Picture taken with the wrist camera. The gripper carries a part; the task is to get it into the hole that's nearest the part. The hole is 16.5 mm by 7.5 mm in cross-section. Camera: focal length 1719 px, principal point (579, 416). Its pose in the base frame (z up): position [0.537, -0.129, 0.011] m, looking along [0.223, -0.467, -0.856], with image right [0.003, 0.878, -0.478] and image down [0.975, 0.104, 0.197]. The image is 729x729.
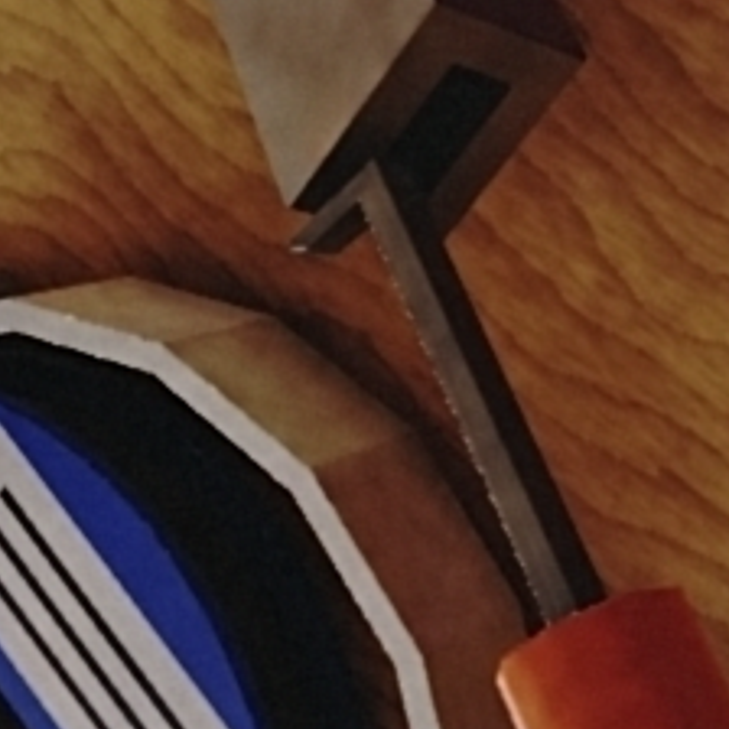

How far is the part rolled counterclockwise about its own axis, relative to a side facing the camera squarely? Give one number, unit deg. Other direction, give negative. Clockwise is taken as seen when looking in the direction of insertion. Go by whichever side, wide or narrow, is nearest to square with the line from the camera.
36

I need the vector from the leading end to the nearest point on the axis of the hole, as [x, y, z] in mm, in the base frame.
[-5.2, 8.4, -4.8]

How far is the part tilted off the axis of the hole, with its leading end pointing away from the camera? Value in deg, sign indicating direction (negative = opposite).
-15

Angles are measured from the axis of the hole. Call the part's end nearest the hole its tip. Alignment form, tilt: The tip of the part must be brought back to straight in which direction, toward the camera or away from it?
The tip must be brought back 15° away from the camera.

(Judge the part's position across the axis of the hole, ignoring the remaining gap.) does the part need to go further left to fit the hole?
no

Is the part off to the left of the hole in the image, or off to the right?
It's off to the left.

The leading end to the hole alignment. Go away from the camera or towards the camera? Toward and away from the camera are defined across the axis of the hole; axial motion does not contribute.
towards

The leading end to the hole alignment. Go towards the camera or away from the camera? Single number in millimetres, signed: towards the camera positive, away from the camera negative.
1.8

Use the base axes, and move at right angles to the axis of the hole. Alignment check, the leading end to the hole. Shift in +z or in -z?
-z

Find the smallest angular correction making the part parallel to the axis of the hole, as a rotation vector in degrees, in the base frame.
[7, -11, 7]

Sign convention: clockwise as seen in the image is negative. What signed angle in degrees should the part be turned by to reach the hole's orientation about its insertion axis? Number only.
6

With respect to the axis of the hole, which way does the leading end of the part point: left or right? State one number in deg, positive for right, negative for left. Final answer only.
-2
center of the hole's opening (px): (437, 136)
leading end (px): (345, 201)
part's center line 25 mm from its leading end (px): (441, 418)
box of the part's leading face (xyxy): [283, 155, 408, 244]
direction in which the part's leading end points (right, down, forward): [-0.41, -0.85, 0.33]
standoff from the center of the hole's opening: 1.7 mm
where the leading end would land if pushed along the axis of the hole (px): (341, 189)
